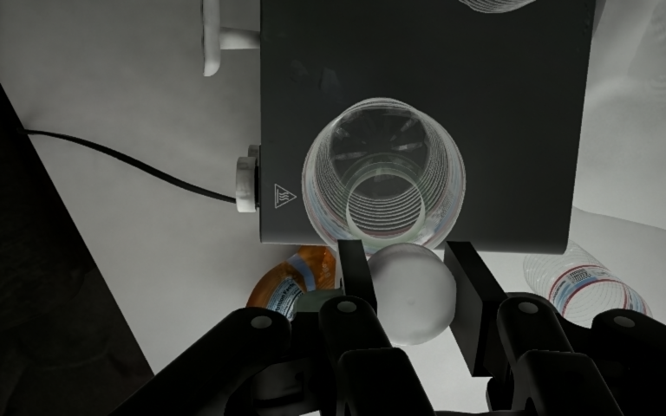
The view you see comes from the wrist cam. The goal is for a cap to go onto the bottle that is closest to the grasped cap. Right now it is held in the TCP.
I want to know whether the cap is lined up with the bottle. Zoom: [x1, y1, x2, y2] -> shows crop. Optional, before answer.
[240, 106, 550, 416]
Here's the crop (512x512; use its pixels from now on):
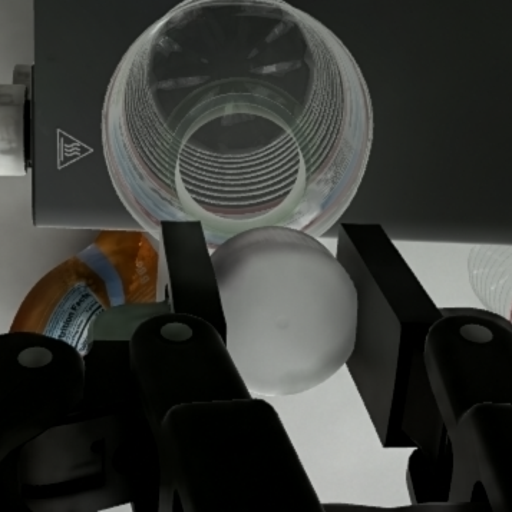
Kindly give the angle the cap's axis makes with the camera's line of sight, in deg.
21
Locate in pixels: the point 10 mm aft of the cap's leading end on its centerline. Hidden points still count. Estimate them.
[281, 320]
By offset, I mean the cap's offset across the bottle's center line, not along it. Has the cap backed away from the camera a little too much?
Yes
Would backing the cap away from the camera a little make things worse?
Yes
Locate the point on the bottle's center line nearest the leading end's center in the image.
[240, 193]
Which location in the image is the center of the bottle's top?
[239, 165]
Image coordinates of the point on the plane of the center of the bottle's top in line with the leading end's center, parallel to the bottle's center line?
[264, 260]
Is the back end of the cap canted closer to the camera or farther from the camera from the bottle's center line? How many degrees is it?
2° closer
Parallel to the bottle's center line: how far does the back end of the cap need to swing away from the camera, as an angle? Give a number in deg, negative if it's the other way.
+2
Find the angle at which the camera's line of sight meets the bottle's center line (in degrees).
12
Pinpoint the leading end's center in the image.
[270, 301]
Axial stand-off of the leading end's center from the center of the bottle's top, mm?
Unclear when looking along the axis: about 7 to 26 mm. A side view would settle it.
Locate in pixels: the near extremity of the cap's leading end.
[261, 226]
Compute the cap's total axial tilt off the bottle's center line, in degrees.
8
